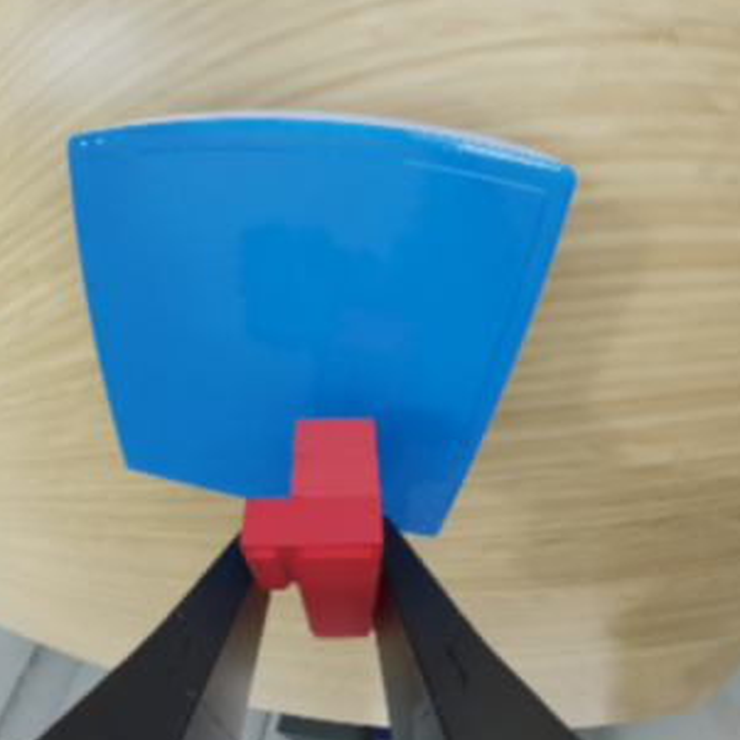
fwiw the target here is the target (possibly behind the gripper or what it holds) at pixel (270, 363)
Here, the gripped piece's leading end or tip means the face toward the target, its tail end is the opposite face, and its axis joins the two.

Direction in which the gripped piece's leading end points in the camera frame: [0.01, -0.74, 0.67]
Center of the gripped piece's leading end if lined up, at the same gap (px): (253, 391)

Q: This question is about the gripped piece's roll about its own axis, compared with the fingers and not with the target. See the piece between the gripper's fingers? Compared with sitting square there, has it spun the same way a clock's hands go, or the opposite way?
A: It has spun the opposite way to a clock's hands, by 4°.
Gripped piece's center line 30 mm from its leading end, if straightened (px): (307, 593)
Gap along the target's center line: 0.0118 m
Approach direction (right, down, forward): [0.23, -0.64, 0.74]

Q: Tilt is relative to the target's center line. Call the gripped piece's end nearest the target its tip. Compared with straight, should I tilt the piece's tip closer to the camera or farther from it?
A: Farther from the camera.

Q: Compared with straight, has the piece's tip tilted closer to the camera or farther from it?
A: Closer to the camera.

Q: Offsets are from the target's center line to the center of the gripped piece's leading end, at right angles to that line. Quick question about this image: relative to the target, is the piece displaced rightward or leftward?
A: It's displaced rightward.

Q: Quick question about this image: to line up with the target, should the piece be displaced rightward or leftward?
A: It should be displaced leftward.
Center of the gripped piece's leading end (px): (338, 487)

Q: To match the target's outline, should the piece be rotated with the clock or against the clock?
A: with

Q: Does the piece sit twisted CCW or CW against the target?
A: It sits twisted 8° CCW.

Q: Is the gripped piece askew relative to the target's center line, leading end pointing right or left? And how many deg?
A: Left, 14 degrees

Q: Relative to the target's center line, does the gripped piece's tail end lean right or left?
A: Right
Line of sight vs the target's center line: 37 degrees
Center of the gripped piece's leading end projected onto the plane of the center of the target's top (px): (347, 455)

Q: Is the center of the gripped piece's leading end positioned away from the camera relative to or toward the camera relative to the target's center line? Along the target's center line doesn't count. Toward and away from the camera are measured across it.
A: Away

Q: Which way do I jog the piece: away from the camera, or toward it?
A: toward
